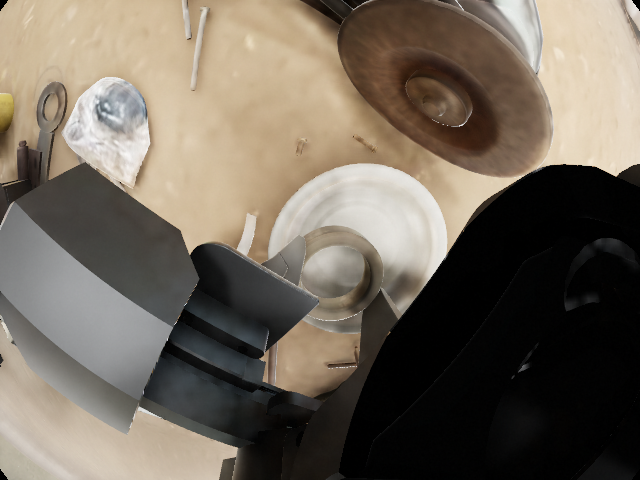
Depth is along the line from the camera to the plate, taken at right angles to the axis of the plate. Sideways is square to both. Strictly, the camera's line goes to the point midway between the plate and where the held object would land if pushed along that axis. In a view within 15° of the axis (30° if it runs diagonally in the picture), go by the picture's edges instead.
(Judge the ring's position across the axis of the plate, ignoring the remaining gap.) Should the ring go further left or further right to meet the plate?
right

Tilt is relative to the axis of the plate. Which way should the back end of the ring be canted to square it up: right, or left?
It should be canted left.

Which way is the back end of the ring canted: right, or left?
It's canted right.

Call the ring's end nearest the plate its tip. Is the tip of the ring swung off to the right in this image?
No.
